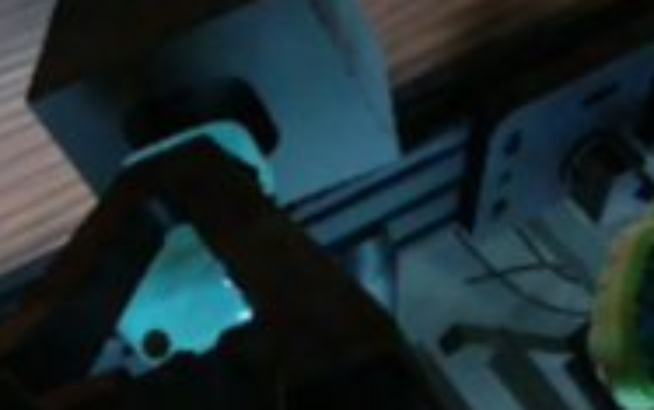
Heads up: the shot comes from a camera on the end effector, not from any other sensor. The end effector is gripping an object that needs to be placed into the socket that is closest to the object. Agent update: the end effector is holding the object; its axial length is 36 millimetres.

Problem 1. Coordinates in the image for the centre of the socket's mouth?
(202, 135)

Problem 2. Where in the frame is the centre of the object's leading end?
(199, 164)

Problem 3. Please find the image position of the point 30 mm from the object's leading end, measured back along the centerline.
(191, 290)

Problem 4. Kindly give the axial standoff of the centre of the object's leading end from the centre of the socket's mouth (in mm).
1.9 mm

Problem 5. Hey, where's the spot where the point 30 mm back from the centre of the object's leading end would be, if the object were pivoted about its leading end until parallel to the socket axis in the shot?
(189, 291)

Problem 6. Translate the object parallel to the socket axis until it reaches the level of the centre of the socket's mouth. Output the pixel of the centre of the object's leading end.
(199, 157)

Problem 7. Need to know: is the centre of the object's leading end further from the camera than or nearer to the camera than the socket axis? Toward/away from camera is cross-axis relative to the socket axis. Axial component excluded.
further
